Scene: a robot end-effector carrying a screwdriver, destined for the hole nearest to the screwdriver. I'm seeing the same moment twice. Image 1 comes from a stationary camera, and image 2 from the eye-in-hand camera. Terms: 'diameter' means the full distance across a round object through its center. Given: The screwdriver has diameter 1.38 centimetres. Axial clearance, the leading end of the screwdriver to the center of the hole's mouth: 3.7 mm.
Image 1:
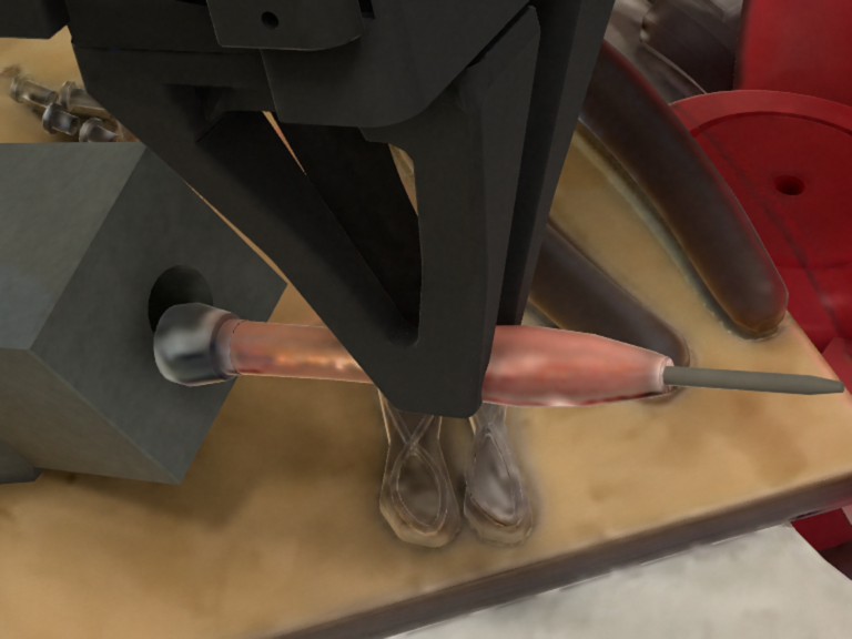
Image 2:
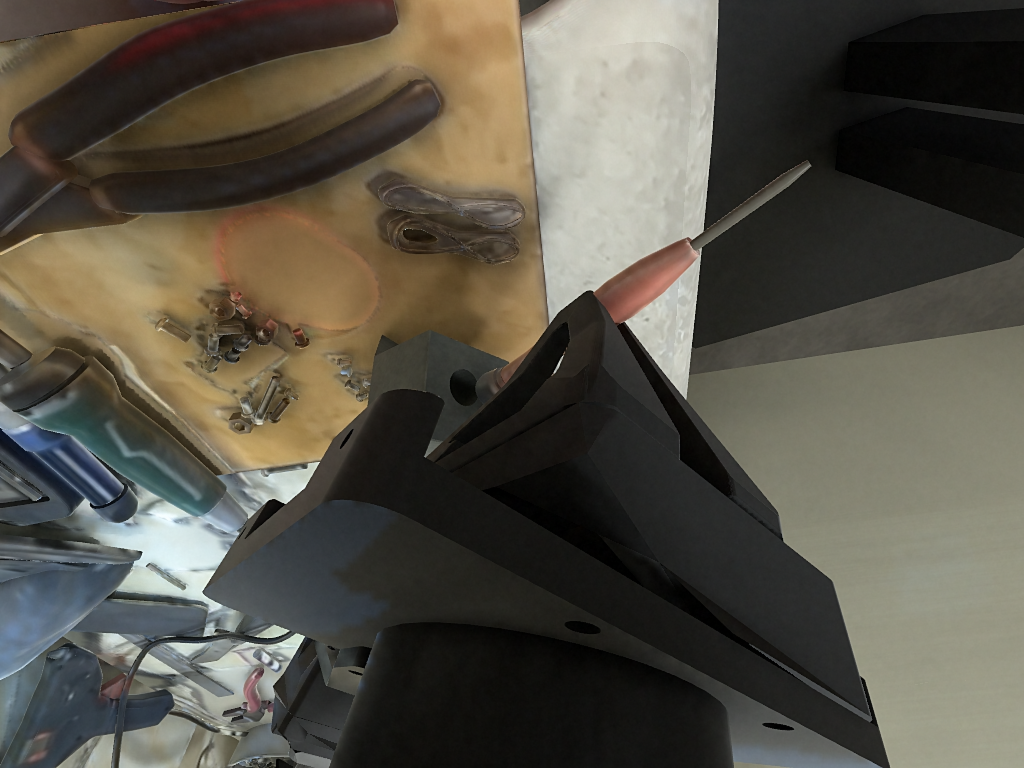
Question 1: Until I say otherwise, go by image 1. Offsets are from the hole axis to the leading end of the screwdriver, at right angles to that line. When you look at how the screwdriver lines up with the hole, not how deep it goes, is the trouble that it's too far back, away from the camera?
No
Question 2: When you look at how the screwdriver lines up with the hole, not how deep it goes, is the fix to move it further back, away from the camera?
Yes
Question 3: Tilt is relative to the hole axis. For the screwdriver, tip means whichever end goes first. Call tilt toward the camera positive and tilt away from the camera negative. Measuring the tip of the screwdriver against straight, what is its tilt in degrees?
+14°
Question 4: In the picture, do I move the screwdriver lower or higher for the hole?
Move it higher in the picture.
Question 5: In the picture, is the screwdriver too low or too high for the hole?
It's too low in the picture.
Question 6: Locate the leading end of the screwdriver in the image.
(167, 342)
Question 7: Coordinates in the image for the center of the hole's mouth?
(180, 308)
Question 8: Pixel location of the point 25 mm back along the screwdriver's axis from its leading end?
(293, 350)
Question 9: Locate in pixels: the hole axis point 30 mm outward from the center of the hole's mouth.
(302, 315)
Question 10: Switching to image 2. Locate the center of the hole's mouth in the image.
(464, 387)
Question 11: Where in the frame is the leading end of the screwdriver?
(486, 394)
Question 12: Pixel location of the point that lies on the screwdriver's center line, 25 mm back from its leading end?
(527, 365)
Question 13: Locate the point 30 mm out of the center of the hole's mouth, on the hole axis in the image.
(521, 369)
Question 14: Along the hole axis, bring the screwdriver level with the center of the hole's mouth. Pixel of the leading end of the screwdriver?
(480, 396)
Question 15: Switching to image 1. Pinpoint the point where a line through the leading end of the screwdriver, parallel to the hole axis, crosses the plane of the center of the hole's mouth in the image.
(153, 341)
